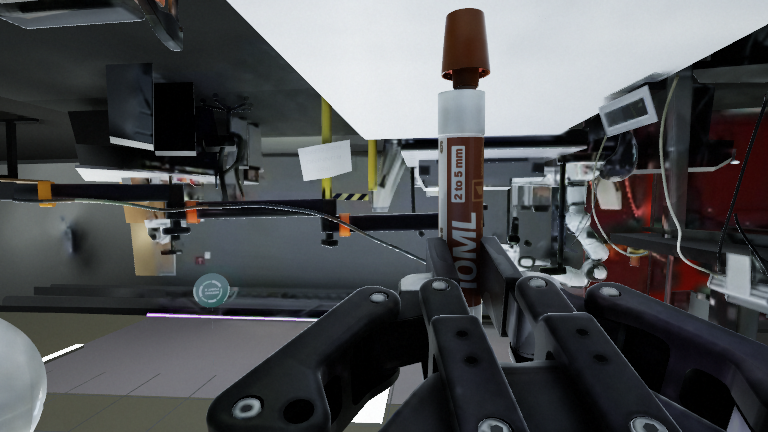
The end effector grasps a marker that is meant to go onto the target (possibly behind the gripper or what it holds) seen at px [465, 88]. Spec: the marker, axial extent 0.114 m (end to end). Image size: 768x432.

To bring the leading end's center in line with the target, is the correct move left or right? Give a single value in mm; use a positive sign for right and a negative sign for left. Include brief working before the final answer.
Leading end at [461, 92], target at [465, 88]
Gap along the axis ≈ 3.0 mm
Pushed straight on, it lands at [461, 85]
Its miss has a component of 4.4 px left
Scale that way ≈ 2.65 px/mm
Offset = 4.4 / 2.65 = 1.7 mm
Final answer: 1.7

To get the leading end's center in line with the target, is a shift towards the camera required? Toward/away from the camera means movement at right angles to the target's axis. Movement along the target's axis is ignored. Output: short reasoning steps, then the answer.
Leading end at [461, 92], target at [465, 88]
Gap along the axis ≈ 3.0 mm
Pushed straight on, it lands at [461, 85]
Its miss has a component of 3.9 px towards the camera
Scale that way ≈ 0.68 px/mm
Offset = 3.9 / 0.68 = 5.7 mm
Final answer: no

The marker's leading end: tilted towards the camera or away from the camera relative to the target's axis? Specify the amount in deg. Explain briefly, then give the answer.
If it were straight, the marker would be seen about 76° from end-on
It's seen about 82° from end-on
Its back end leans 82 - 76 = 6° away from the camera, so its leading end points towards the camera
Final answer: towards, 6 degrees
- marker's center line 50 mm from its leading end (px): [460, 223]
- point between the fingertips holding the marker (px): [459, 260]
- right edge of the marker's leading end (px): [485, 91]
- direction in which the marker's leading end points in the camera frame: [-0.02, -0.99, -0.13]
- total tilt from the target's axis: 6 degrees
